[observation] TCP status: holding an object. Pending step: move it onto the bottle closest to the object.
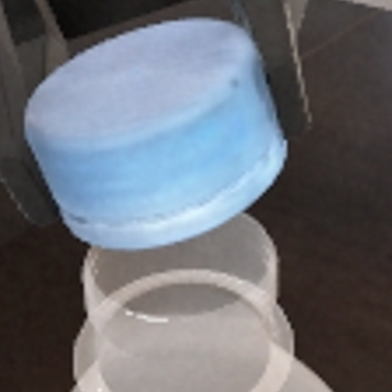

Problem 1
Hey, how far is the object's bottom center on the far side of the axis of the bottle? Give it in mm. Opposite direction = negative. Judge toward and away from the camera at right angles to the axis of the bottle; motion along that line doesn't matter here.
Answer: +1
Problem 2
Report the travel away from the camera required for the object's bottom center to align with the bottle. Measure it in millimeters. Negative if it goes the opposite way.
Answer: -1
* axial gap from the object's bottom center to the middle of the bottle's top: 13 mm
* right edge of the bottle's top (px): (277, 248)
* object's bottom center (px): (176, 172)
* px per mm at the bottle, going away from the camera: 4.6
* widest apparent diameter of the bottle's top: 195 px
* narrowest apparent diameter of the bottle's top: 124 px
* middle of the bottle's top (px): (180, 255)
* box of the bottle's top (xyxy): [83, 199, 277, 323]
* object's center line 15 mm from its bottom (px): (138, 75)
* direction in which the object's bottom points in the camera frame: [0.26, 0.86, 0.43]
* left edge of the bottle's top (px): (81, 262)
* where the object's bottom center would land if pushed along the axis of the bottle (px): (179, 252)
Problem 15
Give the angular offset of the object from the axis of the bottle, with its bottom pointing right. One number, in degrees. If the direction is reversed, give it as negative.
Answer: +16
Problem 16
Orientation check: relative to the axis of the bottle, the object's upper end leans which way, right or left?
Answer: left
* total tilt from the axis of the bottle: 16°
